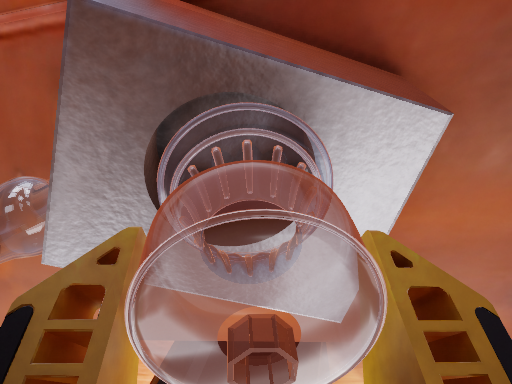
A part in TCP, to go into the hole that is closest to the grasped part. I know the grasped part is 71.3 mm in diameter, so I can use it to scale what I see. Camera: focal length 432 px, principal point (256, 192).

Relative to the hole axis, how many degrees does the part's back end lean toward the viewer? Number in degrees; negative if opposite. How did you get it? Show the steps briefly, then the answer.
Leading end at (245, 185)
50 mm back along its center line: (252, 261)
If it were straight, that would be at (250, 260)
The difference has a component of 1.7 px away from the viewer
At about 2.58 px/mm, that's 1.7 / 2.58 = 0.7 mm
Its back end leans asin(0.7 / 50) = 1° that way, so its leading end points toward the viewer
Answer: -1

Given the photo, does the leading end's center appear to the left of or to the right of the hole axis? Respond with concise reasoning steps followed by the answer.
Leading end at (245, 185), hole at (230, 176)
Gap along the axis ≈ 7.7 mm
Pushed straight in, it lands at (245, 176)
Its miss has a component of 14.4 px to the right
Scale that way ≈ 2.35 px/mm
Offset = 14.4 / 2.35 = 6.1 mm
Answer: Right

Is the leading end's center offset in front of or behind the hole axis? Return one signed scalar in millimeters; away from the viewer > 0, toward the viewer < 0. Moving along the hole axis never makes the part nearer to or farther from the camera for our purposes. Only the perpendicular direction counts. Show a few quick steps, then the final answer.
Leading end at (245, 185), hole at (230, 176)
Gap along the axis ≈ 7.7 mm
Pushed straight in, it lands at (245, 176)
Its miss has a component of 0.8 px away from the viewer
Scale that way ≈ 2.1 px/mm
Offset = 0.8 / 2.1 = 0.4 mm
Answer: 0.4

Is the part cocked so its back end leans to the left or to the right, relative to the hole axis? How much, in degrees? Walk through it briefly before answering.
Leading end at (245, 185)
50 mm back along its center line: (252, 261)
If it were straight, that would be at (250, 260)
The difference has a component of 2.1 px to the right
At about 3.22 px/mm, that's 2.1 / 3.22 = 0.7 mm
Its back end leans asin(0.7 / 50) = 1° that way, so its leading end points to the left
Answer: Right, 1°
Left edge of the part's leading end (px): (158, 188)
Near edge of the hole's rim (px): (227, 91)
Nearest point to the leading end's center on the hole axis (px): (230, 184)
